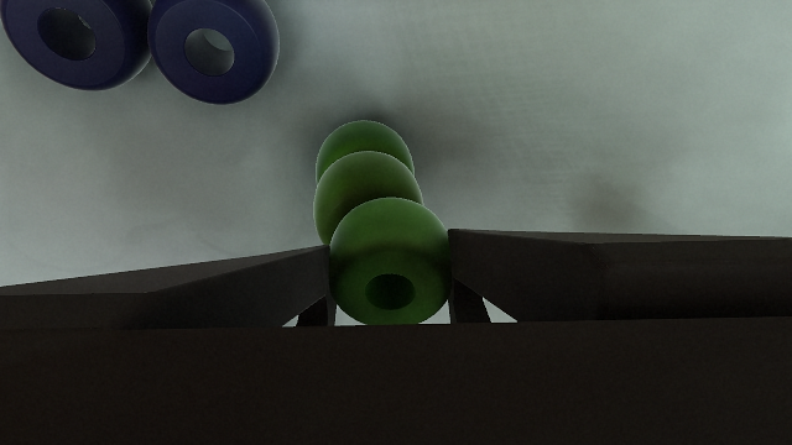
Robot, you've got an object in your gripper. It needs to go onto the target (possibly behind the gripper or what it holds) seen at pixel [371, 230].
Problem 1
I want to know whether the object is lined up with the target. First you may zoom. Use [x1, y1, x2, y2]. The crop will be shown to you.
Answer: [210, 120, 490, 400]
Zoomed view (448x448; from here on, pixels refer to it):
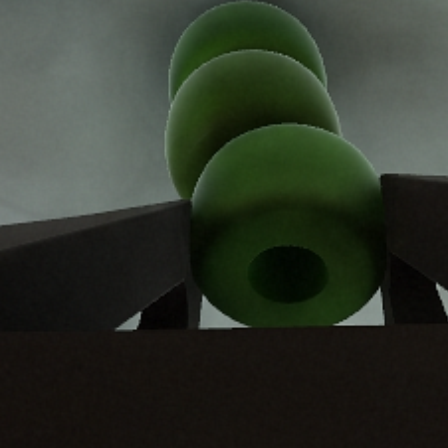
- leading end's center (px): (289, 189)
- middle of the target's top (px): (257, 177)
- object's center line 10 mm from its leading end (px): (288, 233)
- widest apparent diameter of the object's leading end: 170 px
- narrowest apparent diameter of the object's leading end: 132 px
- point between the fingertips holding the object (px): (289, 229)
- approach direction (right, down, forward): [-0.11, -0.61, 0.79]
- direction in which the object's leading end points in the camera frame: [0.01, -0.60, 0.80]
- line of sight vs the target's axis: 39 deg
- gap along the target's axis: 0.35 cm
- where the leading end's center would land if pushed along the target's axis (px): (287, 174)
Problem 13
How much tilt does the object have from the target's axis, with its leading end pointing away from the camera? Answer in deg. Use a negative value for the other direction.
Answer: 2
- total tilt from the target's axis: 7 deg
